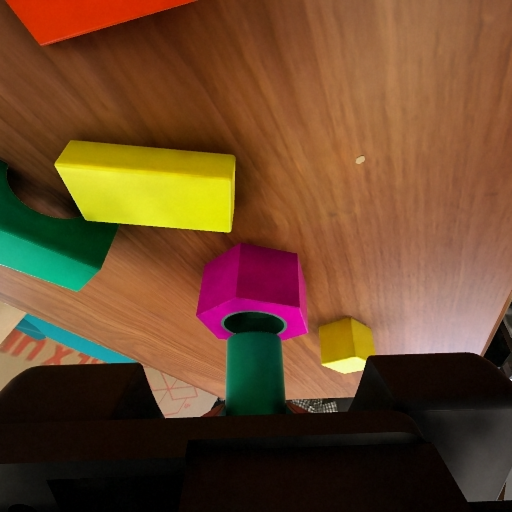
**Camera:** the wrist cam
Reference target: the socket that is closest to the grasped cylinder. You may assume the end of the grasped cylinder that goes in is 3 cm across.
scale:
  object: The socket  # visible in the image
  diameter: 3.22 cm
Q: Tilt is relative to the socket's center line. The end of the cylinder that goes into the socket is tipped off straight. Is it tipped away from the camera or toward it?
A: toward
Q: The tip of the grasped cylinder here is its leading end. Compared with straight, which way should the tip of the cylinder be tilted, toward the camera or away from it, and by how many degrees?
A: Away from the camera, 4.4°
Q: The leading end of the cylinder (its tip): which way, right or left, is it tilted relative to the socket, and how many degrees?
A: Left, 3.7°
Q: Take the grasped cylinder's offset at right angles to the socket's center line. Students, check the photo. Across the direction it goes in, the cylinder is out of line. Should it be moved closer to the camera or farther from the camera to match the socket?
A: Closer
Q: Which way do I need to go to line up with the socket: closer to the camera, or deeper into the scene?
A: Closer to the camera.
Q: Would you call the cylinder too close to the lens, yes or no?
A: No
